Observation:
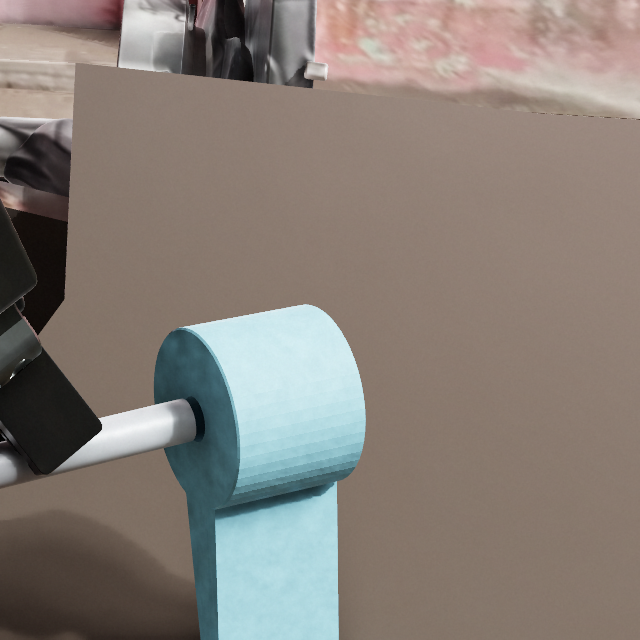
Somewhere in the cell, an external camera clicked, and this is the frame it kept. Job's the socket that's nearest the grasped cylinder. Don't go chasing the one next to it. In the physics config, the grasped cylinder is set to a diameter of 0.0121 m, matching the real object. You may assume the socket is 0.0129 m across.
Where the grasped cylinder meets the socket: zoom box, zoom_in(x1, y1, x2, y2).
zoom_in(70, 310, 240, 480)
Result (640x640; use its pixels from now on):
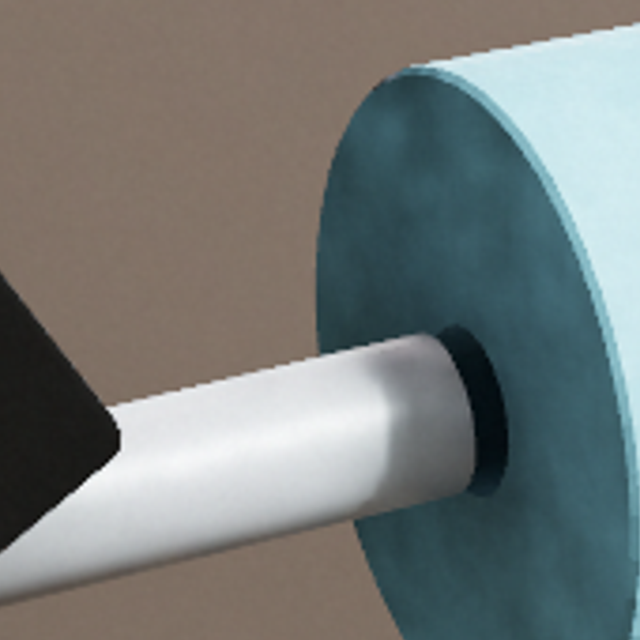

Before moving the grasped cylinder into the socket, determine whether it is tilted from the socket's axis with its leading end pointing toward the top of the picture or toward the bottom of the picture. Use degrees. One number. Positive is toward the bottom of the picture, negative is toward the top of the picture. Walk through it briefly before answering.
Leading end at (443,412)
20 mm back along its center line: (192,473)
If it were straight, that would be at (197,463)
The difference has a component of 8.8 px toward the bottom of the picture
At about 13.81 px/mm, that's 8.8 / 13.81 = 0.6 mm
Its rear end leans asin(0.6 / 20) = 2° that way, so its leading end points toward the top of the picture
=> -2

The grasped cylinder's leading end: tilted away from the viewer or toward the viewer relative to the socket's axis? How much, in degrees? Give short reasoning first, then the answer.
Leading end at (443,412)
20 mm back along its center line: (192,473)
If it were straight, that would be at (197,463)
The difference has a component of 7.4 px away from the viewer
At about 5.43 px/mm, that's 7.4 / 5.43 = 1.4 mm
Its rear end leans asin(1.4 / 20) = 4° that way, so its leading end points toward the viewer
=> 4° toward

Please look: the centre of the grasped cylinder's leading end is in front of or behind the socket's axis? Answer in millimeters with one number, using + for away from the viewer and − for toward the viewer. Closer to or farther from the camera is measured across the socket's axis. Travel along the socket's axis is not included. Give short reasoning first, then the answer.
Leading end at (443,412), socket at (467,411)
Gap along the axis ≈ 2.1 mm
Pushed straight in, it lands at (469,406)
Its miss has a component of 2.2 px toward the viewer
Scale that way ≈ 5.74 px/mm
Offset = 2.2 / 5.74 = 0.4 mm
=> -0.4

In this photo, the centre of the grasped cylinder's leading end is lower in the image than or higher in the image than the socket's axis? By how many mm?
0.3 mm higher

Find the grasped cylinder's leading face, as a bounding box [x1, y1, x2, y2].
[409, 331, 478, 492]

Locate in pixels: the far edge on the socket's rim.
(431,418)

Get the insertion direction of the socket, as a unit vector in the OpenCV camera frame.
[0.86, -0.17, 0.48]
